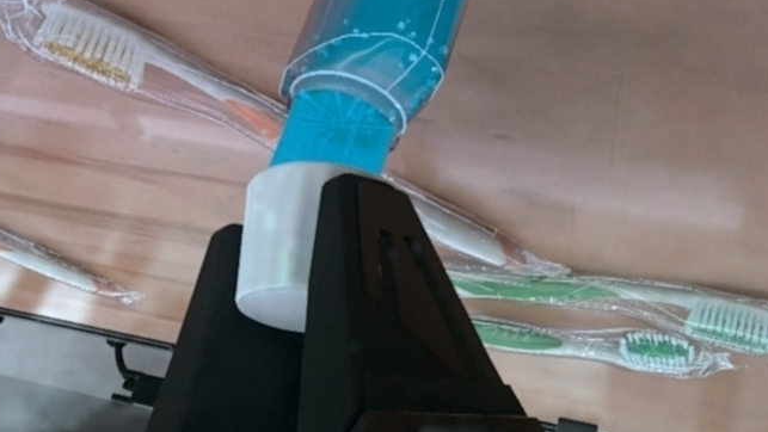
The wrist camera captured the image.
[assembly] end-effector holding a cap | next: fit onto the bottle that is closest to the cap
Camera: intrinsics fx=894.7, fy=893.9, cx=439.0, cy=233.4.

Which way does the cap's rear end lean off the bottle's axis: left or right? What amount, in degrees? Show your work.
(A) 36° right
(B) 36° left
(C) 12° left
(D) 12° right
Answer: Leading end at (326, 196)
10 mm back along its center line: (319, 258)
If it were straight, that would be at (305, 254)
The difference has a component of 14.8 px right
At about 6.97 px/mm, that's 14.8 / 6.97 = 2.1 mm
Its rear end leans asin(2.1 / 10) = 12° that way, so its leading end points left
Answer: D
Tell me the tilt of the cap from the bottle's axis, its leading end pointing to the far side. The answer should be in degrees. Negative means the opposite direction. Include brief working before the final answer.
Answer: Leading end at (326, 196)
10 mm back along its center line: (319, 258)
If it were straight, that would be at (305, 254)
The difference has a component of 0.5 px to the far side
At about 2.63 px/mm, that's 0.5 / 2.63 = 0.2 mm
Its rear end leans asin(0.2 / 10) = 1° that way, so its leading end points to the near side
Answer: -1
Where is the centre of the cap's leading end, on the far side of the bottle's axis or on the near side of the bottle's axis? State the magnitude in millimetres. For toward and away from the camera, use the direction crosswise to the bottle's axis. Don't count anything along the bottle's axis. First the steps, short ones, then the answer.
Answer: Leading end at (326, 196), bottle at (318, 191)
Gap along the axis ≈ 5.2 mm
Pushed straight on, it lands at (336, 167)
Its miss has a component of 27.8 px to the near side
Scale that way ≈ 2.93 px/mm
Offset = 27.8 / 2.93 = 9.5 mm
Answer: Near side, 9.5 mm
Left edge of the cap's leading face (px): (247, 184)
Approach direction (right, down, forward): [0.24, -0.86, 0.44]
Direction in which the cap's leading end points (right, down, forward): [0.04, -0.92, 0.38]
